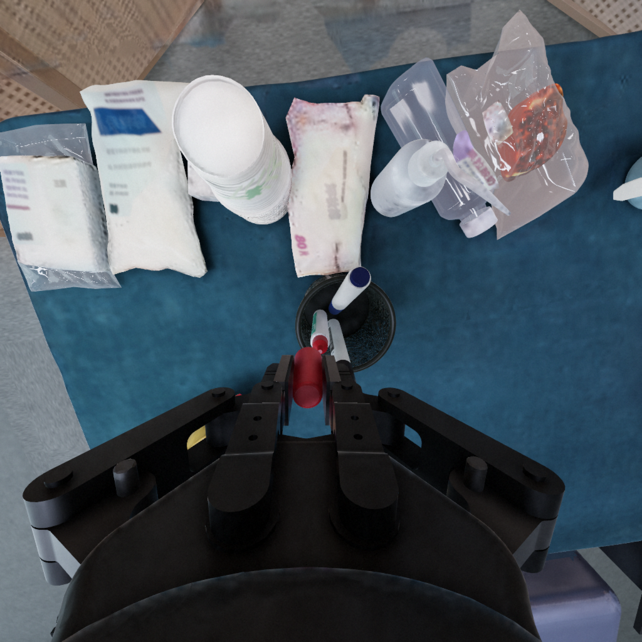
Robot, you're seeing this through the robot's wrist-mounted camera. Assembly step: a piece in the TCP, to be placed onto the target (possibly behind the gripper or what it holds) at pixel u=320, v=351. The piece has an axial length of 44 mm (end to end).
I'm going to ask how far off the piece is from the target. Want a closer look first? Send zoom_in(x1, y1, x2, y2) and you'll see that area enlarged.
zoom_in(260, 290, 360, 390)
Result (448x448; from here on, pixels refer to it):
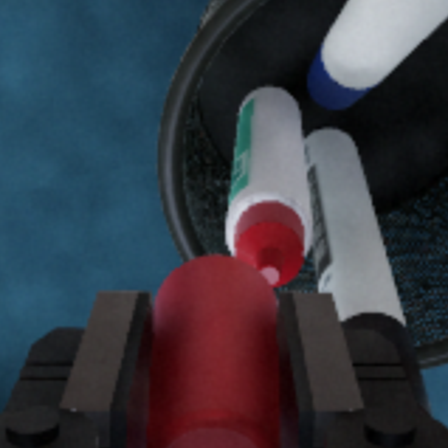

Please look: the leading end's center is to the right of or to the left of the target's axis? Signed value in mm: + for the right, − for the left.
-8.4

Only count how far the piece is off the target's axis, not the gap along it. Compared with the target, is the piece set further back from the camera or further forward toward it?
Further forward

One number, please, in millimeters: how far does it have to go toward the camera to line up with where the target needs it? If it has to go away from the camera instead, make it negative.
-7.0 mm

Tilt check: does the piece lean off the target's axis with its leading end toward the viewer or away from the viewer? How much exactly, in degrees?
Toward, 1°

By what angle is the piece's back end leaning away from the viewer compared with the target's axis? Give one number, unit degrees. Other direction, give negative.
1
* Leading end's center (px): (216, 313)
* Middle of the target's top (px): (269, 276)
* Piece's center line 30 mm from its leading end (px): (214, 414)
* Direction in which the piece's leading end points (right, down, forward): [-0.04, -0.26, 0.97]
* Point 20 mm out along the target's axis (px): (274, 321)
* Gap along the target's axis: 33.0 mm
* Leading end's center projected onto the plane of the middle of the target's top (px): (217, 238)
